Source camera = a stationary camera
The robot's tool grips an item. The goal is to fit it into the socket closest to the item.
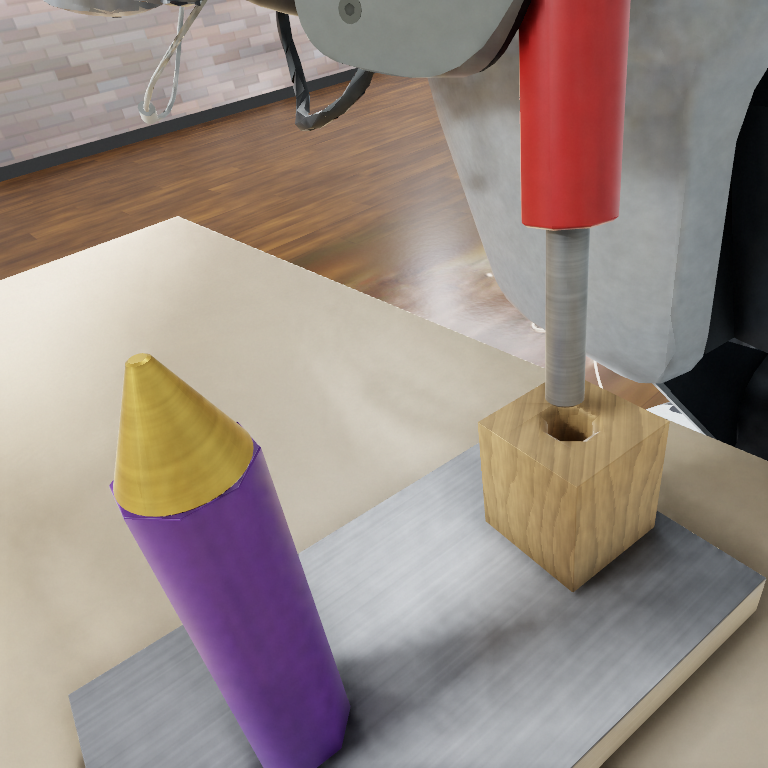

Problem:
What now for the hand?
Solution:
Swing the item's rear end 10° nearer to the camera, pivoting on its bottom. Move the item 1.4 mm to the right and 1.4 mm nearer to the camera. Then push it straight in.
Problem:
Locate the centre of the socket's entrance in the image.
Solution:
(570, 421)
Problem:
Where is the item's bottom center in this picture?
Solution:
(564, 400)
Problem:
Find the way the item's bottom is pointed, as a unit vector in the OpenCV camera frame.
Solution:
[0.11, 0.90, 0.42]
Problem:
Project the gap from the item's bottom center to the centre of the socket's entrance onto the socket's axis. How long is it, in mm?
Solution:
5.0 mm
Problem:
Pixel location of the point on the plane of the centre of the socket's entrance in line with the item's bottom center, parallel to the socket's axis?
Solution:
(564, 417)
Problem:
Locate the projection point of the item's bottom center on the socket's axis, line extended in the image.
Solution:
(570, 404)
